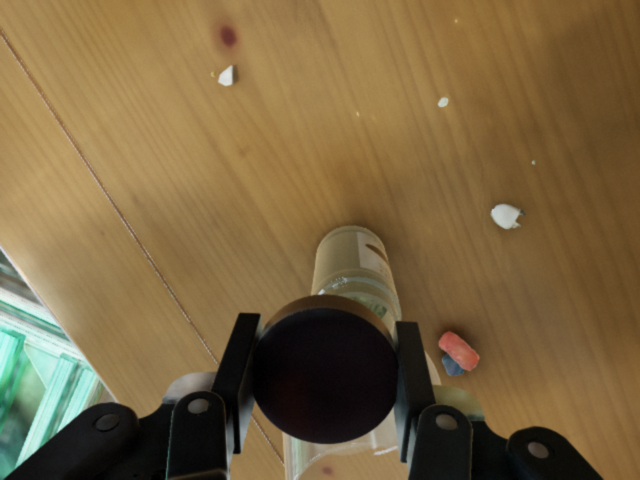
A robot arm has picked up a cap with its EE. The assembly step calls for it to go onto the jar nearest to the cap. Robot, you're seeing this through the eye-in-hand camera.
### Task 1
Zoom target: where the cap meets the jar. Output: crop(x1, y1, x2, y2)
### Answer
crop(160, 120, 520, 480)
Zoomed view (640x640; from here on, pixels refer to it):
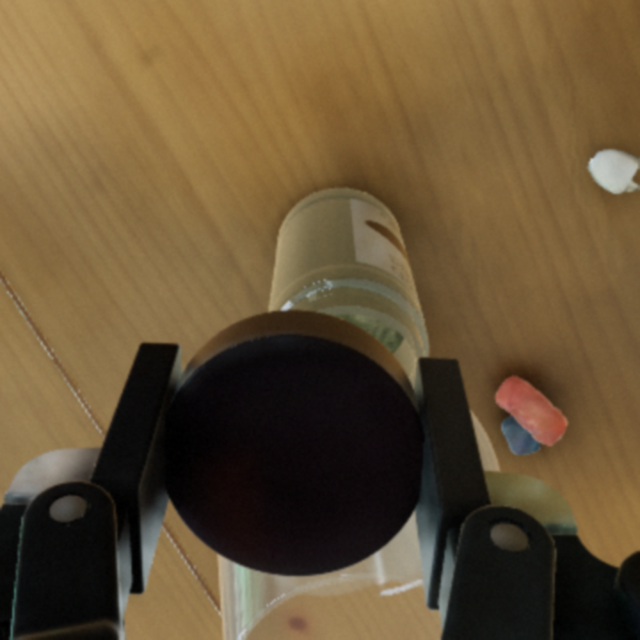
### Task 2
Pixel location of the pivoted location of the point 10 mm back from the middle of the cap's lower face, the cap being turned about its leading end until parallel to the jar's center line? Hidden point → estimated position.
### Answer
(292, 461)
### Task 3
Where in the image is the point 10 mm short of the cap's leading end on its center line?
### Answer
(292, 455)
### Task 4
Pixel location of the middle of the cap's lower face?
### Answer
(294, 426)
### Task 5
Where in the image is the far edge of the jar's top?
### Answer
(346, 448)
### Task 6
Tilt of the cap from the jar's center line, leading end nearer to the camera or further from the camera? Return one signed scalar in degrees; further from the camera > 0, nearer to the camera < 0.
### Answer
5.8
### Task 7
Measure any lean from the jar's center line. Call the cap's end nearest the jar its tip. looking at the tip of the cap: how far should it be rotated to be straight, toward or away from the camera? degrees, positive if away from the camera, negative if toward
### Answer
-5.8°
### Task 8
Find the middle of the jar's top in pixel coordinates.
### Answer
(347, 379)
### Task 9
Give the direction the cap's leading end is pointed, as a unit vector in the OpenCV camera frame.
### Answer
[0.05, -0.24, 0.97]
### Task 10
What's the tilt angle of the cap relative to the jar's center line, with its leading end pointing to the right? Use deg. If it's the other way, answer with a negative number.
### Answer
0.2
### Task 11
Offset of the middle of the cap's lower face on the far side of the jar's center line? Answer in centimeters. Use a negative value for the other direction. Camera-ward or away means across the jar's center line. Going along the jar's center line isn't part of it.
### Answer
-1.77
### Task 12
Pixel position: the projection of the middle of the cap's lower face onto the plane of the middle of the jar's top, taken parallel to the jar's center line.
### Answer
(301, 312)
